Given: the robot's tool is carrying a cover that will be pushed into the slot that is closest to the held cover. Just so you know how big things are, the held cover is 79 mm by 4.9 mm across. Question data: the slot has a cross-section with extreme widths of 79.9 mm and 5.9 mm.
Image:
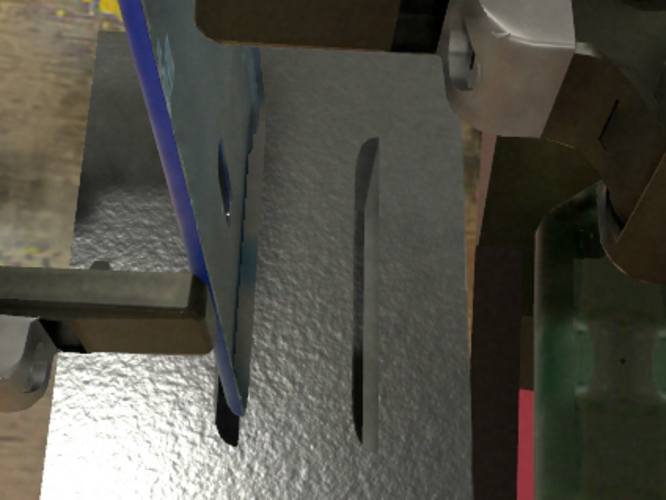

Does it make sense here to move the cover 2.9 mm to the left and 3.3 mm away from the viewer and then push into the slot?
No. That move goes the wrong way. Tilt the cover's tail end 5° to the right and 2° away from the viewer, pivoting on its leading end. Move the cover 2.9 mm to the left and 3.3 mm toward the viewer. Then push it straight in.
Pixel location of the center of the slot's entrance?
(234, 278)
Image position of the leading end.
(247, 259)
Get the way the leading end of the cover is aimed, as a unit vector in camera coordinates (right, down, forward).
[0.00, 0.42, 0.91]
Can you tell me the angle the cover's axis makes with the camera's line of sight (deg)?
26°
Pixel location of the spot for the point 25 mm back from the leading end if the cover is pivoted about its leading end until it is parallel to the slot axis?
(250, 204)
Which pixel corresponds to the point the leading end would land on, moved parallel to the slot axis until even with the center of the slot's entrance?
(247, 265)
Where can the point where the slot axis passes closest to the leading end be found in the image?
(234, 272)
